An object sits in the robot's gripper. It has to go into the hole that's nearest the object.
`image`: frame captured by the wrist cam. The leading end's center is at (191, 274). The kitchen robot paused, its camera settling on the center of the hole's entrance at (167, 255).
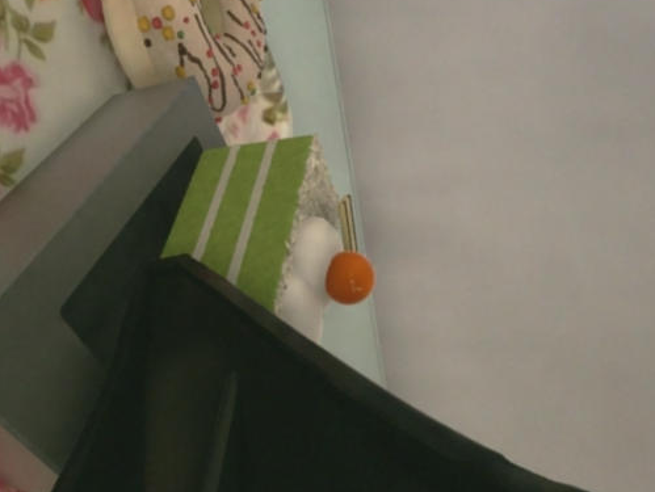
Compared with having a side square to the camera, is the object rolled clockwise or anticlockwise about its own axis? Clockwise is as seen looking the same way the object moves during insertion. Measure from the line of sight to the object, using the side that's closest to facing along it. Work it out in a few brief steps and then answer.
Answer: Across its leading end, its midline runs from (149, 391) to (222, 184)
Square to the camera, that would run from (191, 399) to (190, 152)
So it's rolled about 35° clockwise
=> clockwise

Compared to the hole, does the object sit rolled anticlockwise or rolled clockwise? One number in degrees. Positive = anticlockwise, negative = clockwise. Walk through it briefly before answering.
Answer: Across its leading end, its midline runs from (149, 391) to (222, 184)
Matched to the hole, that would run from (137, 378) to (229, 198)
So it's rolled about 10° anticlockwise
=> 10

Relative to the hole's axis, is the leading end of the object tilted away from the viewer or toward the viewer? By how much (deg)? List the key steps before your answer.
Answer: If it were straight, the object would be seen about 53° from end-on
It's seen about 59° from end-on
Its back end leans 59 - 53 = 6° away from the viewer, so its leading end points toward the viewer
=> toward, 6°

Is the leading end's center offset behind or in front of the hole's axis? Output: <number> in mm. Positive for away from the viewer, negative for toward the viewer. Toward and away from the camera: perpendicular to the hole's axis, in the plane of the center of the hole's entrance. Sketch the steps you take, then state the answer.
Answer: Leading end at (191, 274), hole at (167, 255)
Gap along the axis ≈ 6.0 mm
Pushed straight in, it lands at (172, 274)
Its miss has a component of 5.2 px away from the viewer
Scale that way ≈ 2.47 px/mm
Offset = 5.2 / 2.47 = 2.1 mm
=> 2.1

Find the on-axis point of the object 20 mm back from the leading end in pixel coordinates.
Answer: (263, 273)

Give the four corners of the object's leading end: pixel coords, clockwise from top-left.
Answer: (202, 148), (240, 215), (177, 416), (115, 363)

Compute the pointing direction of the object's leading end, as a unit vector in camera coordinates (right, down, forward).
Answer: [-0.91, 0.04, 0.41]

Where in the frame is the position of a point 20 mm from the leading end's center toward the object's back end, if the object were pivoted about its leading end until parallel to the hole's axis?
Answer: (259, 273)

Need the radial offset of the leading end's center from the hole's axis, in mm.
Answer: 5.3 mm
